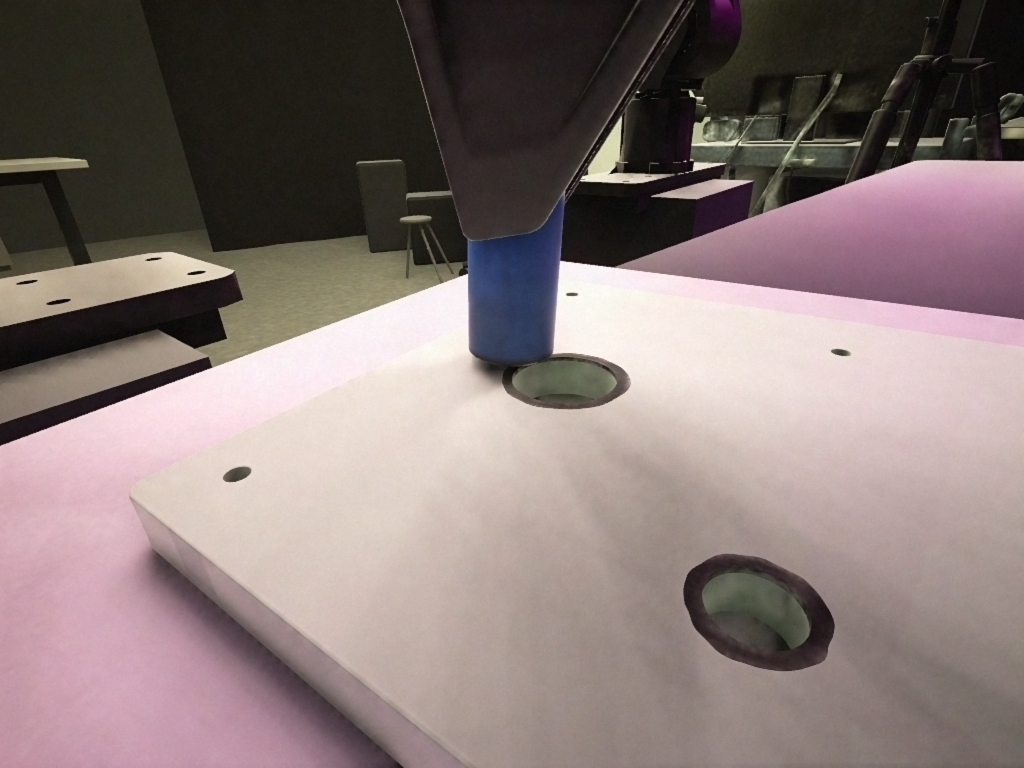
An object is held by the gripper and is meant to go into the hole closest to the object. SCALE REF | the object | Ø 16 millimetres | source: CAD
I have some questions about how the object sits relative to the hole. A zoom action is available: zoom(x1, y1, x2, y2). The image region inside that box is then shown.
zoom(320, 150, 680, 510)
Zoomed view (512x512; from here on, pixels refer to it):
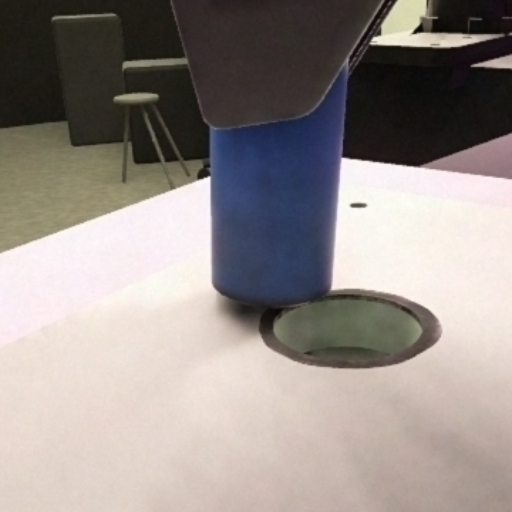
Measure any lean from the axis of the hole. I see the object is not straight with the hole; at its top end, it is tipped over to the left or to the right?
It is tipped to the right.
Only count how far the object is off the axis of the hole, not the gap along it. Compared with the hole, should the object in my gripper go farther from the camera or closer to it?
It should go closer to the camera.
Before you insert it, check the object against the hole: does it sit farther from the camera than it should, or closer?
Farther
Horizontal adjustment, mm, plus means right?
9 mm
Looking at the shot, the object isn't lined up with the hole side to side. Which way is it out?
Left
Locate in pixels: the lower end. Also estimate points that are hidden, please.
x=271, y=284
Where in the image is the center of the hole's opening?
x=346, y=324
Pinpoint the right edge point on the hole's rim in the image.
x=422, y=323
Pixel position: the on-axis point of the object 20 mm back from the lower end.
x=276, y=130
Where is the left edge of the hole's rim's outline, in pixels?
x=272, y=325
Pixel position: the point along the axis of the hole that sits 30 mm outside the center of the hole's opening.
x=350, y=65
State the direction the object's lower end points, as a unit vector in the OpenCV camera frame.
[-0.03, 0.89, 0.45]
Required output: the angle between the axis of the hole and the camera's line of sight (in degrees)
64°
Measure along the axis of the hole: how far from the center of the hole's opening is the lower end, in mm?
2 mm
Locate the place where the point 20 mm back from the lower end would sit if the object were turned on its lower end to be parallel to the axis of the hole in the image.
x=266, y=130
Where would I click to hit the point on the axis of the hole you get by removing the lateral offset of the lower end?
x=347, y=311
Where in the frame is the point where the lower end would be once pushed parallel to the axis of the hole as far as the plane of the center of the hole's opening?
x=272, y=296
